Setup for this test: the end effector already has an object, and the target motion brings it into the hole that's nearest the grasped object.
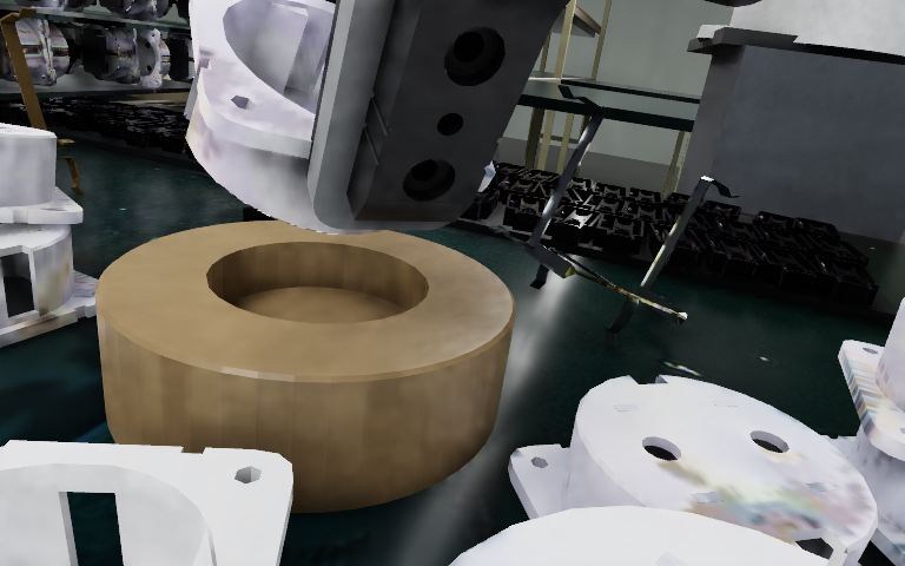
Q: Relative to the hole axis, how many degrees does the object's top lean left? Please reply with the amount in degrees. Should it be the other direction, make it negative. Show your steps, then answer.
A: Lower end at [307, 155]
10 mm back along its center line: [325, 109]
If it were straight, that would be at [309, 97]
The difference has a component of 16.6 px right
At about 6.01 px/mm, that's 16.6 / 6.01 = 2.8 mm
Its top leans asin(2.8 / 10) = 16° that way, so its lower end points left
=> -16

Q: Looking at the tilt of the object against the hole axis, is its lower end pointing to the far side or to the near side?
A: Far side

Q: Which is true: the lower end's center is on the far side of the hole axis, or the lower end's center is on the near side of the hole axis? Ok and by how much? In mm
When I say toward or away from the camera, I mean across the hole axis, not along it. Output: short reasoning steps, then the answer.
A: Lower end at [307, 155], hole at [322, 276]
Gap along the axis ≈ 23.7 mm
Pushed straight in, it lands at [301, 277]
Its miss has a component of 2.5 px to the near side
Scale that way ≈ 1.89 px/mm
Offset = 2.5 / 1.89 = 1.3 mm
=> 1.3 mm to the near side

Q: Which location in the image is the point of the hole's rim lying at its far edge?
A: [322, 242]

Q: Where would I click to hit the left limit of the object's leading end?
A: [183, 114]

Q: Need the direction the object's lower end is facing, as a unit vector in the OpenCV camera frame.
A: [-0.46, 0.66, 0.60]
